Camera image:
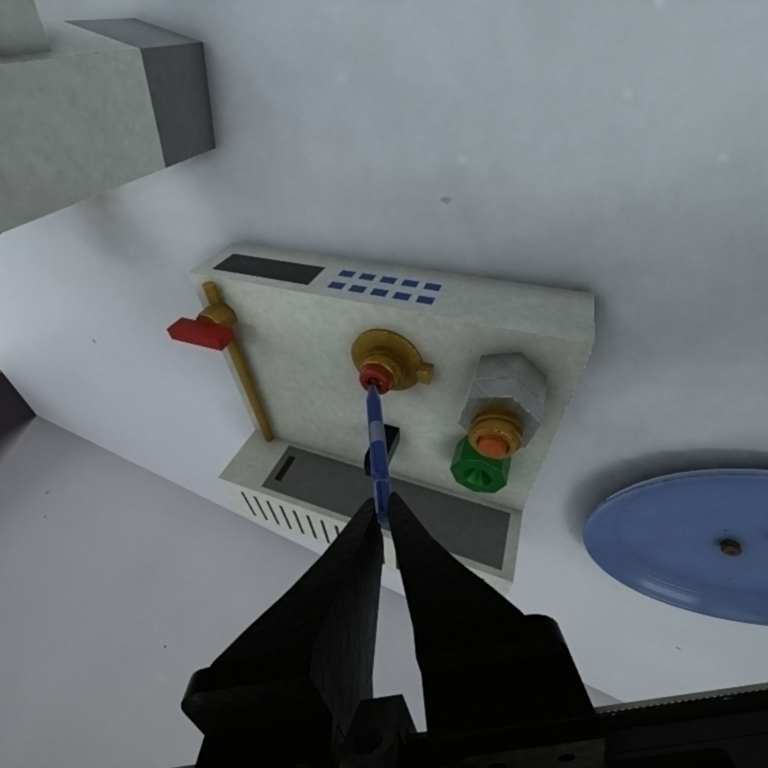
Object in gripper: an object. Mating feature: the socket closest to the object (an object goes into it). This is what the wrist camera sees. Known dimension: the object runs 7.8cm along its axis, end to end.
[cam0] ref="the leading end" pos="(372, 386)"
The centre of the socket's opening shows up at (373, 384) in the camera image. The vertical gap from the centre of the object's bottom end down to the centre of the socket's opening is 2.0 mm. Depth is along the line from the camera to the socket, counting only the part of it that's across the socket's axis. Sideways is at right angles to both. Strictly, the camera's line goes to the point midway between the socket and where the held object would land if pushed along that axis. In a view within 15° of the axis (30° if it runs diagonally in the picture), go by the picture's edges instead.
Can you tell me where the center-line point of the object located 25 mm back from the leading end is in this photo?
(375, 420)

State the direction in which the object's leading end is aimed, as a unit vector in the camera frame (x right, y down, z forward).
[-0.09, -0.67, 0.73]

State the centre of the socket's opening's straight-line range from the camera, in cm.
21.0 cm

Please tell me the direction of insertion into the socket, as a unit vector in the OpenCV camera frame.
[0.36, -0.66, 0.66]

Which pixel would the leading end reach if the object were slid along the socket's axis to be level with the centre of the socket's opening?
(373, 384)

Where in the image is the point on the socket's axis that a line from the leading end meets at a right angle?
(371, 386)

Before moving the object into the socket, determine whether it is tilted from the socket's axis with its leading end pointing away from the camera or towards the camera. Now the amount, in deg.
12° away

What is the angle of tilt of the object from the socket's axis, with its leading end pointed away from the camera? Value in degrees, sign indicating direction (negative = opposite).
12

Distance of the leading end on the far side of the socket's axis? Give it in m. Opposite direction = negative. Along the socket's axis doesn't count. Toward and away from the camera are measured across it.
-0.0004
